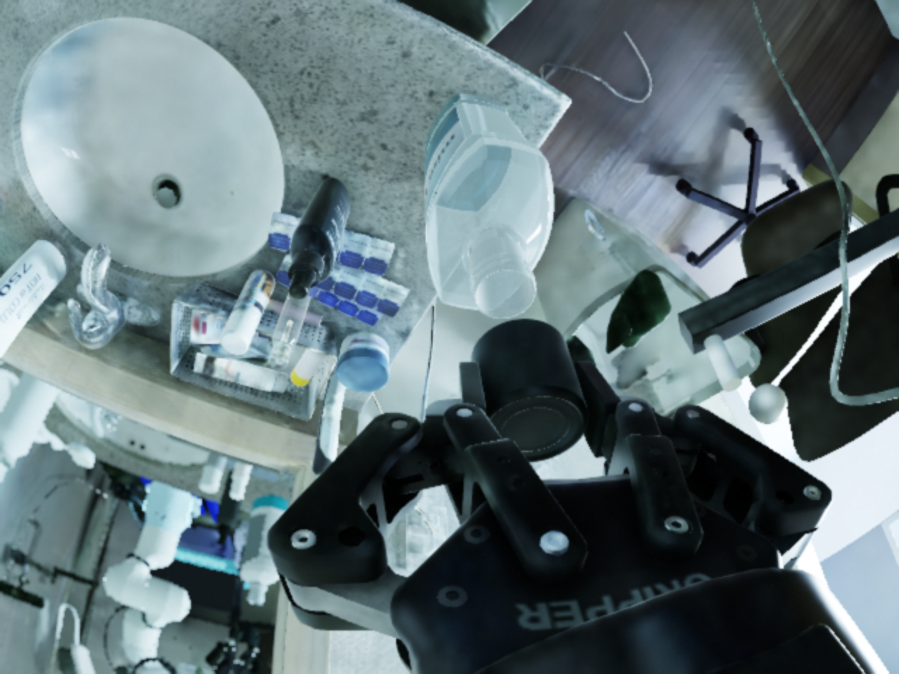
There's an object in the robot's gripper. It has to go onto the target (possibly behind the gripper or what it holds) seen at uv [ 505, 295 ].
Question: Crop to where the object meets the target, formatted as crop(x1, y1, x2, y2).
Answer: crop(280, 180, 580, 480)
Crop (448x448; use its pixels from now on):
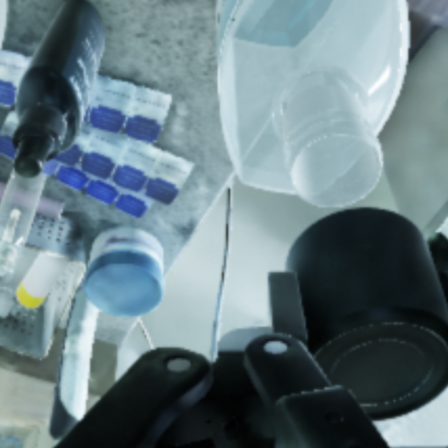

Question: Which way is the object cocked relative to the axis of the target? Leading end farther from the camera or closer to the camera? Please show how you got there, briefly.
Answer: If it were straight, the object would be seen about 47° from end-on
It's seen about 41° from end-on
Its rear end leans 47 - 41 = 6° closer to the camera, so its leading end points farther from the camera
=> Farther

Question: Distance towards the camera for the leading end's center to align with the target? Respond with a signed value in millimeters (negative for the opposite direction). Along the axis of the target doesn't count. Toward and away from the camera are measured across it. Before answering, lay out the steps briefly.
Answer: Leading end at (357, 265), target at (336, 171)
Gap along the axis ≈ 57.6 mm
Pushed straight on, it lands at (328, 148)
Its miss has a component of 24.4 px closer to the camera
Scale that way ≈ 2.23 px/mm
Offset = 24.4 / 2.23 = 10.9 mm
=> -10.9
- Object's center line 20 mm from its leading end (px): (367, 314)
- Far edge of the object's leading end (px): (368, 314)
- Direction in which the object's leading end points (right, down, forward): [-0.01, -0.61, 0.79]
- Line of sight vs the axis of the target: 38°
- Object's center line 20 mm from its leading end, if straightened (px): (369, 319)
